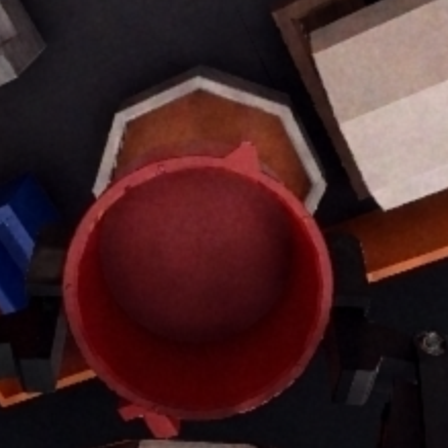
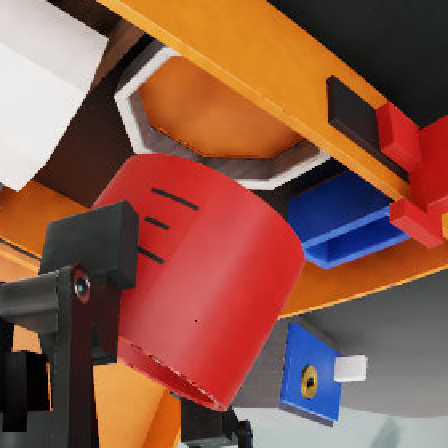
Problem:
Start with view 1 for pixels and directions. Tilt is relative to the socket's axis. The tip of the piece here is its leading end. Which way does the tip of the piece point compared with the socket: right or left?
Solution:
Left
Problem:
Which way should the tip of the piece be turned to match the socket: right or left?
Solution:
Right
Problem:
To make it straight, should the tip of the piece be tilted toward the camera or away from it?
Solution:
The tip should be tilted 20° toward the camera.
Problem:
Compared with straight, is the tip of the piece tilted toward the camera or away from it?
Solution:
The tip is tilted 20° away from the camera.
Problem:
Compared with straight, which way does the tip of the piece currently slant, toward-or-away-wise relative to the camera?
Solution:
Away from the camera
